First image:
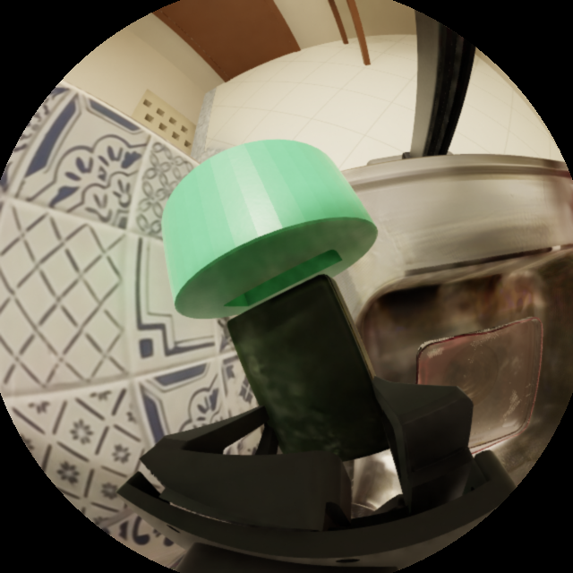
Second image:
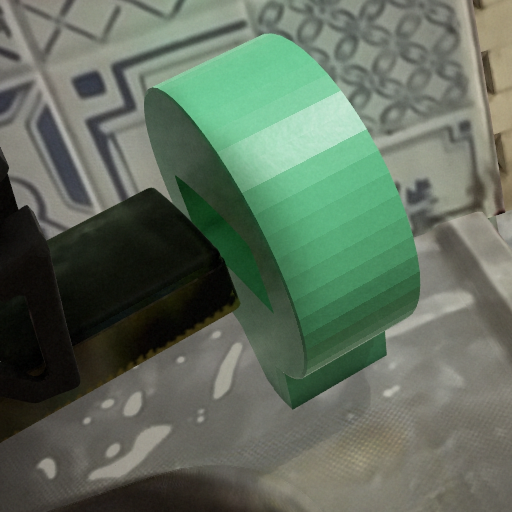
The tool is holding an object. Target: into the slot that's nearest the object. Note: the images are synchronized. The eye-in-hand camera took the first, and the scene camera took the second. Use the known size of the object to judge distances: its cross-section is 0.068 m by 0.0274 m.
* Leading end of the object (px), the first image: (276, 298)
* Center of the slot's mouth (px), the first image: (281, 282)
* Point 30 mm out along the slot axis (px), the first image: (300, 330)
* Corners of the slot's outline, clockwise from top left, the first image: (218, 306), (333, 246), (342, 260), (248, 306)
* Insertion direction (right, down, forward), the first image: [-0.36, -0.90, 0.22]
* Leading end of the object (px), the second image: (195, 239)
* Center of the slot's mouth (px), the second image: (219, 237)
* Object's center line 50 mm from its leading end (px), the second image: (79, 301)
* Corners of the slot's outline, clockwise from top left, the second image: (171, 168), (248, 242), (274, 314), (196, 233)
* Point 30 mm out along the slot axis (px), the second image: (150, 274)
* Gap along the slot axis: 7.6 mm
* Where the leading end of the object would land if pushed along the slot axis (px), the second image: (212, 230)
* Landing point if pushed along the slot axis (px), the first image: (272, 287)

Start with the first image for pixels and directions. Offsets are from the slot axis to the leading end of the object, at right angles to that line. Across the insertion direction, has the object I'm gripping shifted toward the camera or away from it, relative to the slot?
It has shifted away from the camera.

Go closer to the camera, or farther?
Closer.

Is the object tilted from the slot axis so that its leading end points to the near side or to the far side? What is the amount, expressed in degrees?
Far side, 0.2°

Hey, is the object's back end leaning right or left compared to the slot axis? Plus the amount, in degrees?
Right, 1.0°
